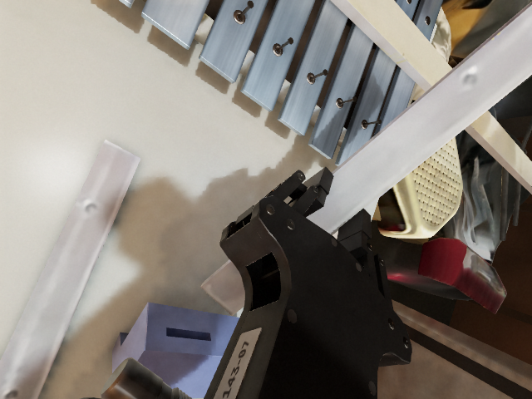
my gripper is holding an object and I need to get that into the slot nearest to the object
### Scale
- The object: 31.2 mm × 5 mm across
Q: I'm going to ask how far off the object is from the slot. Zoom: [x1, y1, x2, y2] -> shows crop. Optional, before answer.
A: [110, 130, 350, 370]
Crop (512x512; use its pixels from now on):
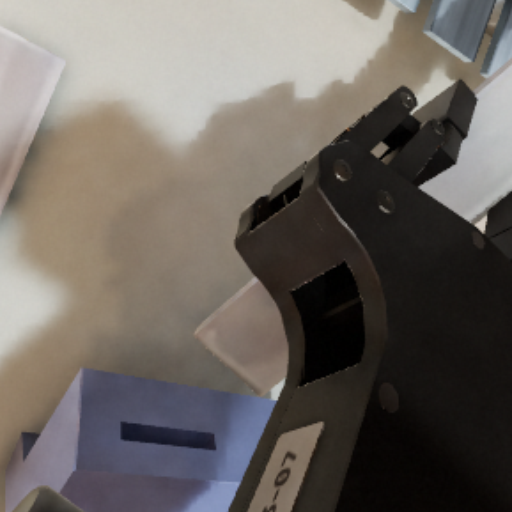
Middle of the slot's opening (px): (170, 436)
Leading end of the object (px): (227, 364)
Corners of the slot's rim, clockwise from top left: (121, 421), (213, 433), (216, 450), (120, 439)
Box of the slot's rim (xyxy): [120, 421, 216, 450]
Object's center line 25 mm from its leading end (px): (281, 320)
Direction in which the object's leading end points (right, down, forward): [-0.72, 0.65, 0.25]
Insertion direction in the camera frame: [-0.54, 0.79, 0.28]
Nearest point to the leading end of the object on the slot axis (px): (208, 382)
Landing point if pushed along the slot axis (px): (191, 415)
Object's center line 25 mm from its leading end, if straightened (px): (266, 309)

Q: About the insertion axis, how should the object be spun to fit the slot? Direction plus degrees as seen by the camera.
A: CCW 23°

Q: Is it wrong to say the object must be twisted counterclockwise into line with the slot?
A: No

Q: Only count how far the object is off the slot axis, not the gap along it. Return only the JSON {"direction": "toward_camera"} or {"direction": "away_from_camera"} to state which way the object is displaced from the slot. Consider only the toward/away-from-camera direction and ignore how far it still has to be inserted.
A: {"direction": "away_from_camera"}

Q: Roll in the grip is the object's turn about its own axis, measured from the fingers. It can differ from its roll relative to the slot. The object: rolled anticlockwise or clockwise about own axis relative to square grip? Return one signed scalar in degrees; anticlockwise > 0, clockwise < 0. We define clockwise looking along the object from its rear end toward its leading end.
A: 0

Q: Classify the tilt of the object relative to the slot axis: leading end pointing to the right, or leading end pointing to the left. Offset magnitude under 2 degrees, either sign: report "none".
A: Left

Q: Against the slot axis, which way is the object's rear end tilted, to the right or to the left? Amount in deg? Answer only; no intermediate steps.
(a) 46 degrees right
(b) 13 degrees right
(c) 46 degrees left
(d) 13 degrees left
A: b
